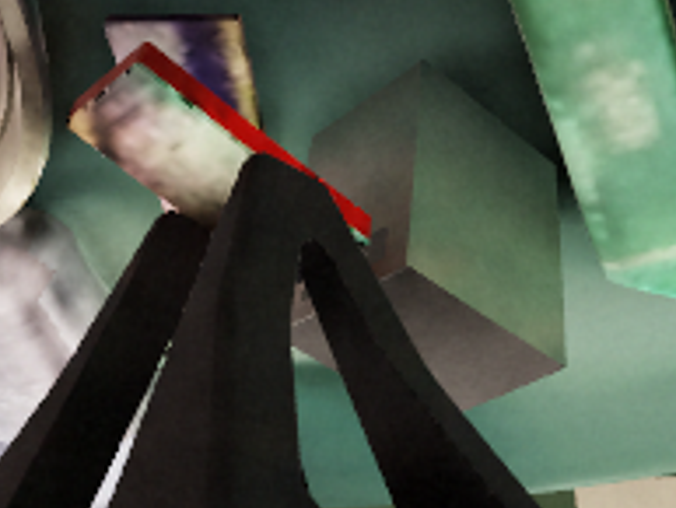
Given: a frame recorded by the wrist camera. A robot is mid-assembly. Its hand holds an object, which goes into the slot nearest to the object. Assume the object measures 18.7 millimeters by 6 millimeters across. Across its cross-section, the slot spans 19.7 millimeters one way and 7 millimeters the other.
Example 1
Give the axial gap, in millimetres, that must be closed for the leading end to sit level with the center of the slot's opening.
4.1 mm
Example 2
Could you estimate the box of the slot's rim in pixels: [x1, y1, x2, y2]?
[300, 224, 388, 302]
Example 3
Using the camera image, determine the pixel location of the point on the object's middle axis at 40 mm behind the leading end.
[140, 111]
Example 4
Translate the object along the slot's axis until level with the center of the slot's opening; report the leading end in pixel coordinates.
[348, 267]
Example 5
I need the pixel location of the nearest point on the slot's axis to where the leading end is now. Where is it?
[325, 252]
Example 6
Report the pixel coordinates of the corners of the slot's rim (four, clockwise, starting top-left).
[306, 270], [388, 224], [384, 258], [300, 302]
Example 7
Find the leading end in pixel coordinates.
[330, 255]
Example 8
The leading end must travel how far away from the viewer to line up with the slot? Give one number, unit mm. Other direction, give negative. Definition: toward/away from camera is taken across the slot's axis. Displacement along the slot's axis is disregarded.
1.7
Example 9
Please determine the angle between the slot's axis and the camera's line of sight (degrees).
60 degrees
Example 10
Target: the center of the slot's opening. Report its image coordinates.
[343, 264]
